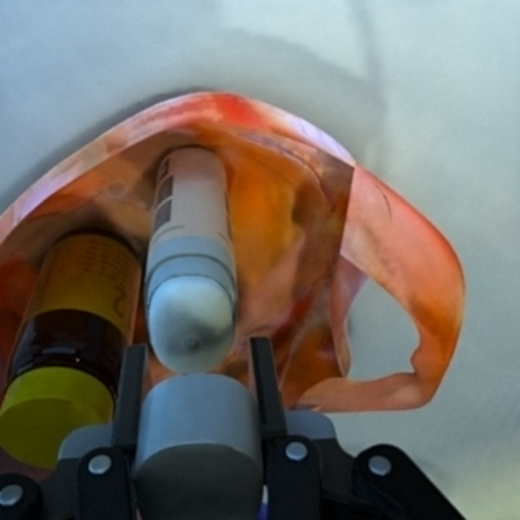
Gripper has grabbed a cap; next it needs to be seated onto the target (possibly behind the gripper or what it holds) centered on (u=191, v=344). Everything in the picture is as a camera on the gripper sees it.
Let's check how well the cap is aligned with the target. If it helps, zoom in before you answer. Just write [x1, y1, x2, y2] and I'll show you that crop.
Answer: [20, 210, 330, 520]
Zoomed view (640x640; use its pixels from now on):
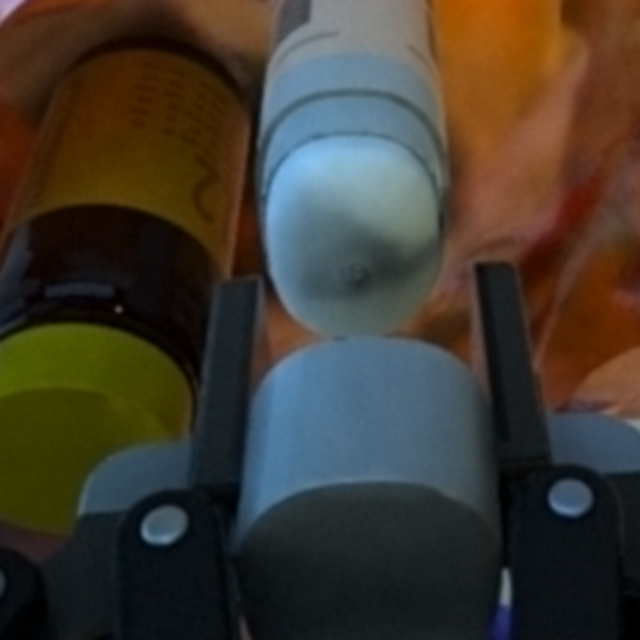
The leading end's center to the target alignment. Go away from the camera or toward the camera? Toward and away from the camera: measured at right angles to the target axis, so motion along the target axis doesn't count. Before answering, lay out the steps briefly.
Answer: Leading end at (372, 453), target at (353, 277)
Gap along the axis ≈ 31.9 mm
Pushed straight on, it lands at (372, 286)
Its miss has a component of 8.4 px away from the camera
Scale that way ≈ 4.85 px/mm
Offset = 8.4 / 4.85 = 1.7 mm
Answer: Toward
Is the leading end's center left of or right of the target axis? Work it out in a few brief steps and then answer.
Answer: Leading end at (372, 453), target at (353, 277)
Gap along the axis ≈ 31.9 mm
Pushed straight on, it lands at (372, 286)
Its miss has a component of 19.2 px right
Scale that way ≈ 6.59 px/mm
Offset = 19.2 / 6.59 = 2.9 mm
Answer: Right
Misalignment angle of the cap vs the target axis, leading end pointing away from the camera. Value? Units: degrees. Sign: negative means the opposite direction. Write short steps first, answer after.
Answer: If it were straight, the cap would be seen about 51° from end-on
It's seen about 52° from end-on
Its tail end leans 52 - 51 = 1° away from the camera, so its leading end points toward the camera
Answer: -1
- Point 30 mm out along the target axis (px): (350, 433)
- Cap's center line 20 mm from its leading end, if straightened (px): (372, 589)
